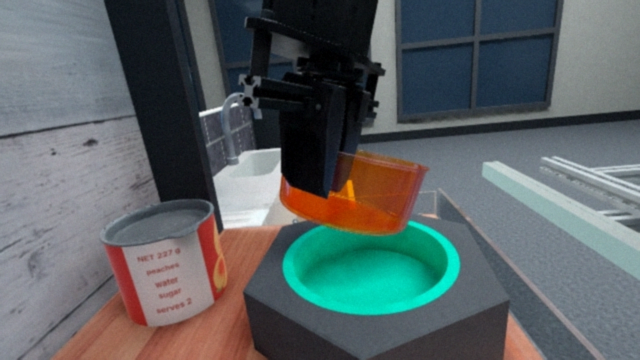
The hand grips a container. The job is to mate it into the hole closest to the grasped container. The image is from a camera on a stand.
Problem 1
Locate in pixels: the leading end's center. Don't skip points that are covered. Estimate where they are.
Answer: (341, 213)

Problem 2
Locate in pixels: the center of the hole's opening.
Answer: (367, 252)

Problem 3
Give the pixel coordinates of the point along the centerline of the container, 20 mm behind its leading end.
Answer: (348, 182)

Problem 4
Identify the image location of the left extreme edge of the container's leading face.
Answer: (281, 199)

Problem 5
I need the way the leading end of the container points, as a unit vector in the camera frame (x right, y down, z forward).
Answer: [-0.21, 0.97, 0.16]

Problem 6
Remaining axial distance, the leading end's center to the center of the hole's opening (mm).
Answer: 13.8 mm

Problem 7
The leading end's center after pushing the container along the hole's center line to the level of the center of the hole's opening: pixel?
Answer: (343, 233)

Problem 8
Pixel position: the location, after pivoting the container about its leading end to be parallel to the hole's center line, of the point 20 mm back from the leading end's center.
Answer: (338, 182)

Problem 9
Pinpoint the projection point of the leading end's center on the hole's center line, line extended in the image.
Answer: (366, 230)

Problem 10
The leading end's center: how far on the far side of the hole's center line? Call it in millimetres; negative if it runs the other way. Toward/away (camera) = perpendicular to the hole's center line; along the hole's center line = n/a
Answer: 24.2

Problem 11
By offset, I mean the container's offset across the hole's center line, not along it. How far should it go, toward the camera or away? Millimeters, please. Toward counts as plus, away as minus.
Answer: +24.2 mm

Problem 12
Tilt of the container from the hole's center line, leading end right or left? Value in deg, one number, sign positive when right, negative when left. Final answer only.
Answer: -16.9

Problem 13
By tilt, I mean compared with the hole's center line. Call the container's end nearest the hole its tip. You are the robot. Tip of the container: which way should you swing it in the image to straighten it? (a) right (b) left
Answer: a

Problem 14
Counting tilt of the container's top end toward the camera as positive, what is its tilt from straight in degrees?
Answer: -10.3°
